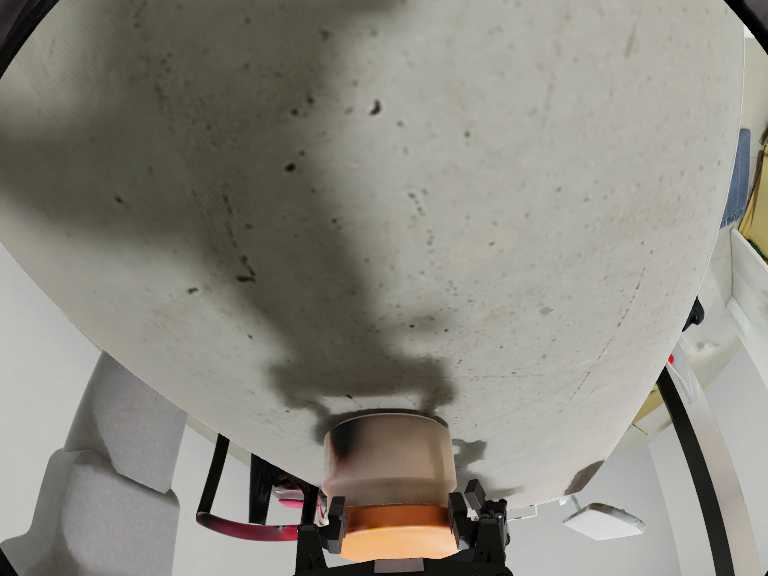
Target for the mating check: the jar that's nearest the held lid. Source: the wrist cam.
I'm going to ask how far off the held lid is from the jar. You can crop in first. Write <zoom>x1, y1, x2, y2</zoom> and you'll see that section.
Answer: <zoom>290, 336, 530, 576</zoom>
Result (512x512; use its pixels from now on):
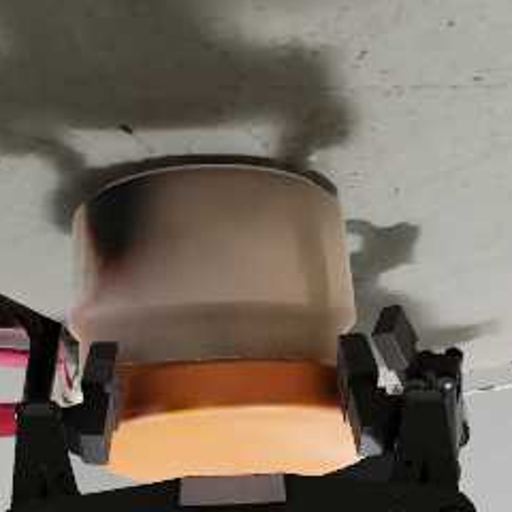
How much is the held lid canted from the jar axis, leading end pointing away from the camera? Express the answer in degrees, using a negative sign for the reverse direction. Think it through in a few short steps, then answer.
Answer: If it were straight, the held lid would be seen about 84° from end-on
It's seen about 71° from end-on
Its rear end leans 84 - 71 = 13° toward the camera, so its leading end points away from the camera
Answer: +13
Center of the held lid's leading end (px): [233, 415]
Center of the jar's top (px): [213, 380]
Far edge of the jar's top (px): [215, 396]
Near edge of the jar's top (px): [211, 357]
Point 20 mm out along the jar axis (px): [215, 440]
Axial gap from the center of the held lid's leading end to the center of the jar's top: 12.0 mm
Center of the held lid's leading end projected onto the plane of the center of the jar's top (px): [232, 379]
